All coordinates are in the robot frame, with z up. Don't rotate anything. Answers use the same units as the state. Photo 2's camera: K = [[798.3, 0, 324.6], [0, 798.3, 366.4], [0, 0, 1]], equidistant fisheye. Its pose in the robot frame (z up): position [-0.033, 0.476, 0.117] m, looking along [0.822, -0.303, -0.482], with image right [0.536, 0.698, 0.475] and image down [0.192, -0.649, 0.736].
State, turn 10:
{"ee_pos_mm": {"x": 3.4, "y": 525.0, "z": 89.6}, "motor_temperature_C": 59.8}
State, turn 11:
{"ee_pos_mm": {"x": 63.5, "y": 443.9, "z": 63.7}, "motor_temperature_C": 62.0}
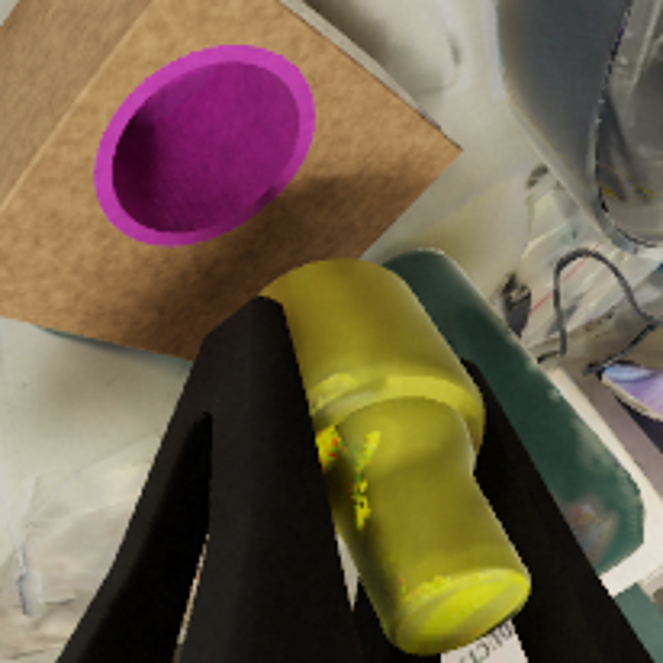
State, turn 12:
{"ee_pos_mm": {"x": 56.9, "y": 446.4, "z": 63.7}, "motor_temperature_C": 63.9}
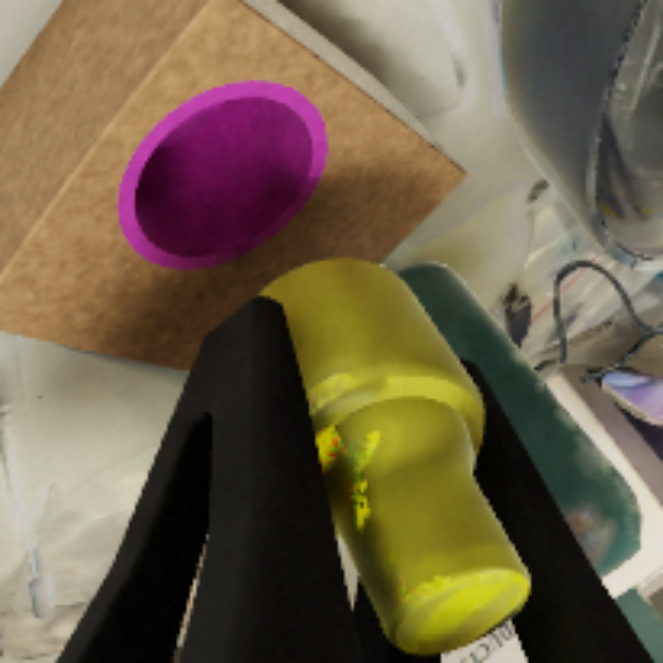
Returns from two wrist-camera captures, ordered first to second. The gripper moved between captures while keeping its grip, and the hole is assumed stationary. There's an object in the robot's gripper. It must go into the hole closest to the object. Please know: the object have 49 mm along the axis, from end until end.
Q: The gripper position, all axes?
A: {"x": 56.9, "y": 446.4, "z": 63.7}

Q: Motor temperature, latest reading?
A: 63.9 C

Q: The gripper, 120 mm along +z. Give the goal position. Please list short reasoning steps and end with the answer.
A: Now at {"x": 56.9, "y": 446.4, "z": 63.7}
Move by {"x": 0.0, "y": 0.0, "z": 120.0}
x: 56.9 + 0.0 = 56.9
y: 446.4 + 0.0 = 446.4
z: 63.7 + 120.0 = 183.7
Answer: {"x": 56.9, "y": 446.4, "z": 183.7}

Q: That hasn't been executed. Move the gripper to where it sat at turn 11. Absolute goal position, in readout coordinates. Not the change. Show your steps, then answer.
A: Now at {"x": 56.9, "y": 446.4, "z": 63.7}
Move by {"x": 6.6, "y": -2.5, "z": 0.0}
x: 56.9 + 6.6 = 63.5
y: 446.4 - 2.5 = 443.9
z: 63.7 + 0.0 = 63.7
Answer: {"x": 63.5, "y": 443.9, "z": 63.7}
